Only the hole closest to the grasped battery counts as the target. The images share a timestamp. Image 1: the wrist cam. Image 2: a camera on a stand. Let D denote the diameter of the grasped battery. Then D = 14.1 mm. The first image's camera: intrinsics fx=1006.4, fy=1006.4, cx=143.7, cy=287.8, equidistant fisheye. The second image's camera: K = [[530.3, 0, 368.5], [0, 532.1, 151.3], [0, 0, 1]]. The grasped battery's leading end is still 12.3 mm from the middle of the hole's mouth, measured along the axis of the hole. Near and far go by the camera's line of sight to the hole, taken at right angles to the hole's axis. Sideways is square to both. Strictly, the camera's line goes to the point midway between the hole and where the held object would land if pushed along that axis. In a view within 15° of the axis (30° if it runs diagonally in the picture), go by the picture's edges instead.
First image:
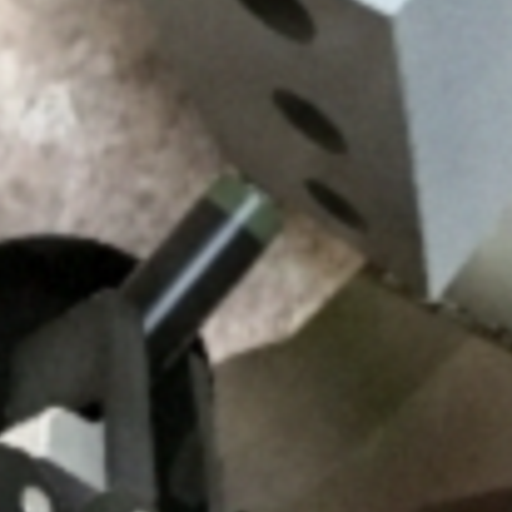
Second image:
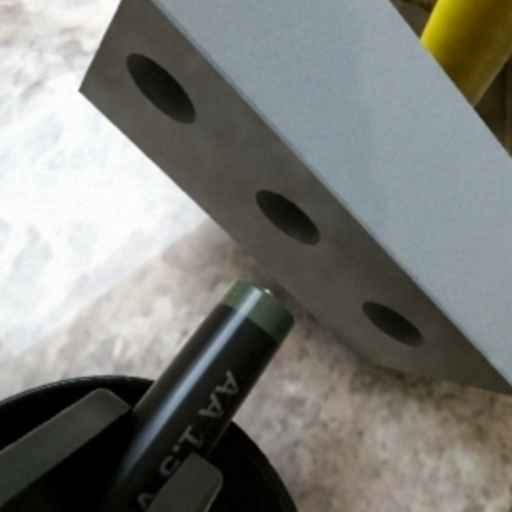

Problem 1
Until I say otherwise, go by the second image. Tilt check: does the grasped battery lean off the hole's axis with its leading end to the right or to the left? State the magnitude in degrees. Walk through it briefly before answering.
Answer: Leading end at (269, 295)
30 mm back along its center line: (156, 453)
If it were straight, that would be at (151, 450)
The difference has a component of 5.1 px to the right
At about 6.31 px/mm, that's 5.1 / 6.31 = 0.8 mm
Its back end leans asin(0.8 / 30) = 2° that way, so its leading end points to the left
So: Left, 2°
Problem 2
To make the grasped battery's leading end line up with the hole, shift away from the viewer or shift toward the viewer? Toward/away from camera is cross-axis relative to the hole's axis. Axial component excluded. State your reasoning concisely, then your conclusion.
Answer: The second image: leading end at (269, 295), hole at (287, 218)
The first image: leading end at (257, 192), hole at (309, 121)
Let g be the gap along the axis, d the offset away from the second image's camera, and s the offset to the right in the second image
s ≈ 6.4 mm
In the second image it looks 13.2 mm out along the axis: 0.93 g + 0.36 d - 0.01 s = 13.2
In the first image it looks 0.9 mm across the axis (right is positive): -0.72 d + 0.7 s = 0.9
Solving: g = 12.3 mm, d = 5.0 mm
So: Toward
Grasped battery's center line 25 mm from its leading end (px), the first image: (158, 311)
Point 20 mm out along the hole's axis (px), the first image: (228, 218)
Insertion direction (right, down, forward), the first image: [0.64, -0.76, 0.07]
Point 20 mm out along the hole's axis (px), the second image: (217, 304)
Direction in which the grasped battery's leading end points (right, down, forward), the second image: [0.51, -0.70, 0.51]
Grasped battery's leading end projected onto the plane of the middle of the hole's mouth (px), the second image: (307, 245)
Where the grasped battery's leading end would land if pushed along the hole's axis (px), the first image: (304, 136)
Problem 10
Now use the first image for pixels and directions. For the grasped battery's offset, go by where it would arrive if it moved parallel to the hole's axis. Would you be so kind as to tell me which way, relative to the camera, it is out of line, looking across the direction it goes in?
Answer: Away from the camera
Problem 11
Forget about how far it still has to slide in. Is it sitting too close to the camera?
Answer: No
